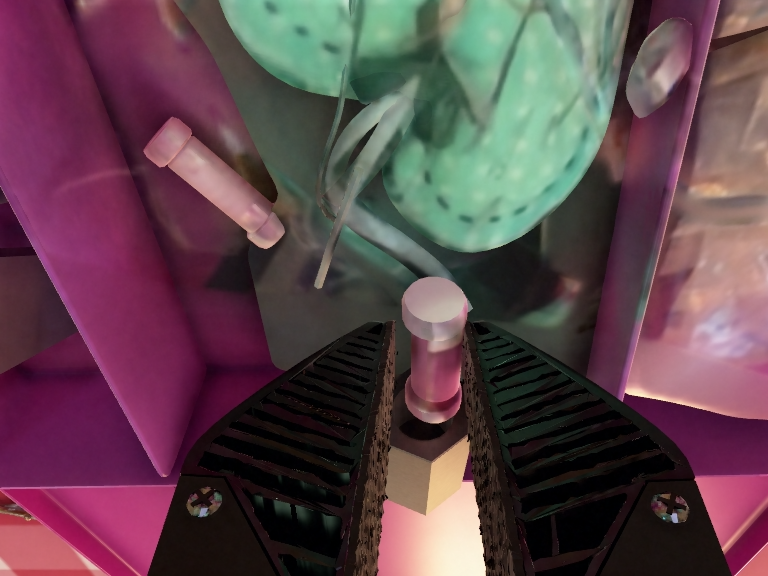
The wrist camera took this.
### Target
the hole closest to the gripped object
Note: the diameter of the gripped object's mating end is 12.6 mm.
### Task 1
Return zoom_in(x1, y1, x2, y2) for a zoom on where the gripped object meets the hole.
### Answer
zoom_in(280, 260, 500, 480)
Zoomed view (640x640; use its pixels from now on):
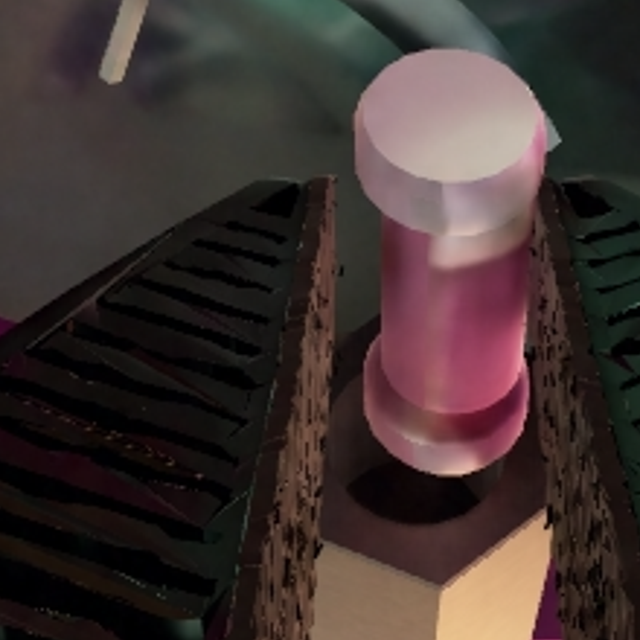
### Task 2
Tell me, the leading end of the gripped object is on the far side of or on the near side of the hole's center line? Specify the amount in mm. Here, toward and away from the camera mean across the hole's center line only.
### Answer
far side, 2 mm
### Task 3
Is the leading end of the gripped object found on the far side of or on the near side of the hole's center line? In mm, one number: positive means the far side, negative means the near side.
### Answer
2
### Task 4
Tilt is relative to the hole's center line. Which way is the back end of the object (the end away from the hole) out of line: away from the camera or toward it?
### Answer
Away from the camera
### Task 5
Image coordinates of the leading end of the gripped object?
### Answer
x=444, y=409
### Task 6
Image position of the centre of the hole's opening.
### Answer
x=416, y=439
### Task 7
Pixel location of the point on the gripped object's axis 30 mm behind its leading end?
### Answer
x=469, y=171
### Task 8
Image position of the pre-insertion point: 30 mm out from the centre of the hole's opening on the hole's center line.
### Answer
x=428, y=249
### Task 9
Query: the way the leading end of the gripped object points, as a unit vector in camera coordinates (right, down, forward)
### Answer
[0.00, 0.65, 0.76]
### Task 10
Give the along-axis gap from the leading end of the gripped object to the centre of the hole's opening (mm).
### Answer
1 mm
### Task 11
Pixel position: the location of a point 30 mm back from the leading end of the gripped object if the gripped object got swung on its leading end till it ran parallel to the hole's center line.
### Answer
x=462, y=214
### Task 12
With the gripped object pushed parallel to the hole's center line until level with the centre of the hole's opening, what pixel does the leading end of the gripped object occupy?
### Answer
x=443, y=416
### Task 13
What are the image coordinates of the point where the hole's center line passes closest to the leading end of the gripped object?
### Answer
x=416, y=432
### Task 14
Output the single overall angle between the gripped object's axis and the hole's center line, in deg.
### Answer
6 degrees
